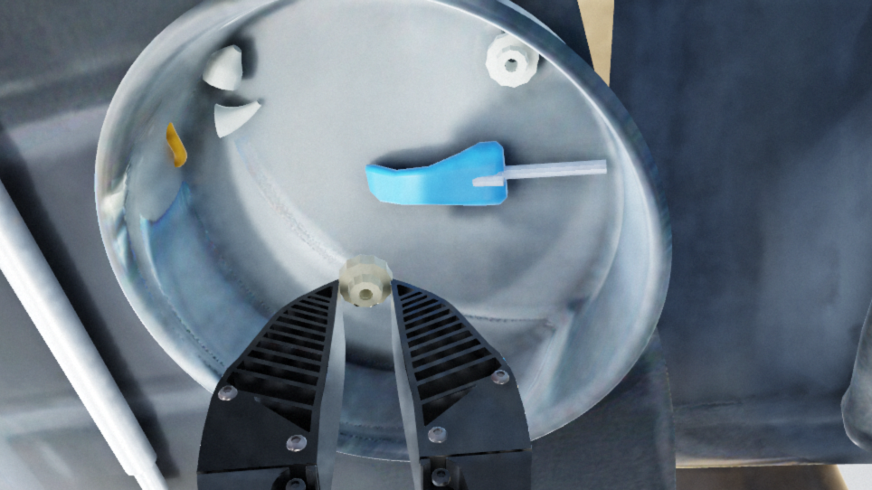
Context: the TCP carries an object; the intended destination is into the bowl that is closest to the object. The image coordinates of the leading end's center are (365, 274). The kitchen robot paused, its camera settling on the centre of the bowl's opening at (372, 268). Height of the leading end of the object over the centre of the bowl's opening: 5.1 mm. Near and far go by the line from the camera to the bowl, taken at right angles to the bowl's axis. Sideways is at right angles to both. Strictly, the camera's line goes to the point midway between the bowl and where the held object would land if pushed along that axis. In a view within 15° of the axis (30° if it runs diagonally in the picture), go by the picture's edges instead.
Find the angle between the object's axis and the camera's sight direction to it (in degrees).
36°

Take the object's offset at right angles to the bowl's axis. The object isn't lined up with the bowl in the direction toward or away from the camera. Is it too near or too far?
Too near

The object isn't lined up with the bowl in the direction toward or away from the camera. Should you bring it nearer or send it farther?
Farther

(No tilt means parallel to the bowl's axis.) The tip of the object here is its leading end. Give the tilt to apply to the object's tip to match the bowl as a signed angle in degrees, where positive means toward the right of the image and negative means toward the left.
+13°

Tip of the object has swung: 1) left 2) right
1

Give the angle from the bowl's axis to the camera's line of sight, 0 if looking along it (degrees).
36°

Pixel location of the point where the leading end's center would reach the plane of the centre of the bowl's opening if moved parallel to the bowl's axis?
(369, 264)

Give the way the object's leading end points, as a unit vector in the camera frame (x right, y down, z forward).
[-0.11, -0.56, 0.82]
